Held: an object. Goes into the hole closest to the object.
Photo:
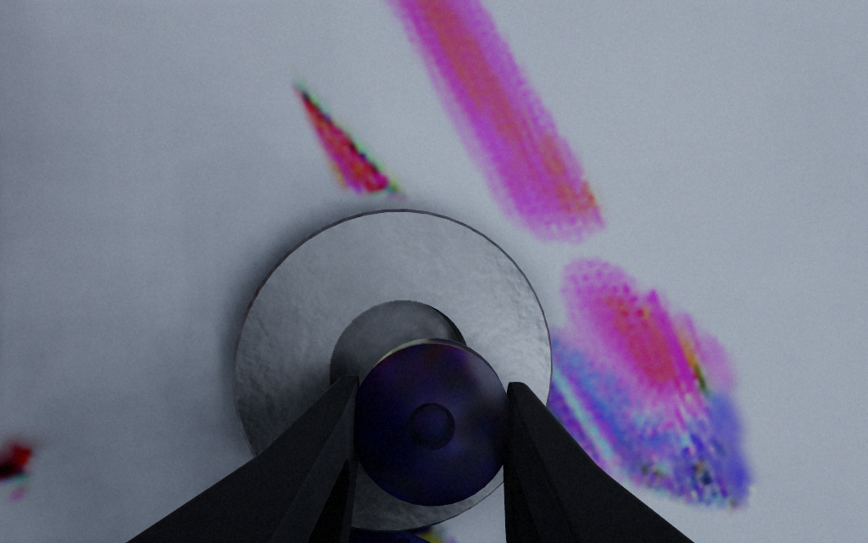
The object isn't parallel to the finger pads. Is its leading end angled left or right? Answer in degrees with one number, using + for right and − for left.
1
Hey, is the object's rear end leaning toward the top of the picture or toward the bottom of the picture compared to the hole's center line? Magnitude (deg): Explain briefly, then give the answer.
Leading end at [432, 411]
10 mm back along its center line: [431, 424]
If it were straight, that would be at [445, 425]
The difference has a component of 1.2 px toward the top of the picture
At about 5.81 px/mm, that's 1.2 / 5.81 = 0.2 mm
Its rear end leans asin(0.2 / 10) = 1° that way, so its leading end points toward the bottom of the picture
Answer: 1° up
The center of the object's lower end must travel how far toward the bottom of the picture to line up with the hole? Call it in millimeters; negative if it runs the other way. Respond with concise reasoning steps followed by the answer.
Leading end at [432, 411], hole at [401, 371]
Gap along the axis ≈ 8.0 mm
Pushed straight in, it lands at [424, 401]
Its miss has a component of 30.8 px toward the bottom of the picture
Scale that way ≈ 5.02 px/mm
Offset = 30.8 / 5.02 = 6.1 mm
Answer: -6.1
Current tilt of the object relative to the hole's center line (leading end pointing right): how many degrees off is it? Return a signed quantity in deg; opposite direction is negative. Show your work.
Leading end at [432, 411]
10 mm back along its center line: [431, 424]
If it were straight, that would be at [445, 425]
The difference has a component of 13.7 px left
At about 5.7 px/mm, that's 13.7 / 5.7 = 2.4 mm
Its rear end leans asin(2.4 / 10) = 14° that way, so its leading end points right
Answer: 14
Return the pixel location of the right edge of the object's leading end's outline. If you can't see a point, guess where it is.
[507, 411]
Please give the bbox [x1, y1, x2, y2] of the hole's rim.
[329, 300, 470, 443]
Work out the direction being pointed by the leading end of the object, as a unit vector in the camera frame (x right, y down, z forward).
[0.02, 0.00, 1.00]
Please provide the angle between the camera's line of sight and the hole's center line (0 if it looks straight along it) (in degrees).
14
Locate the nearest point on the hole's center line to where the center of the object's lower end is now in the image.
[409, 379]
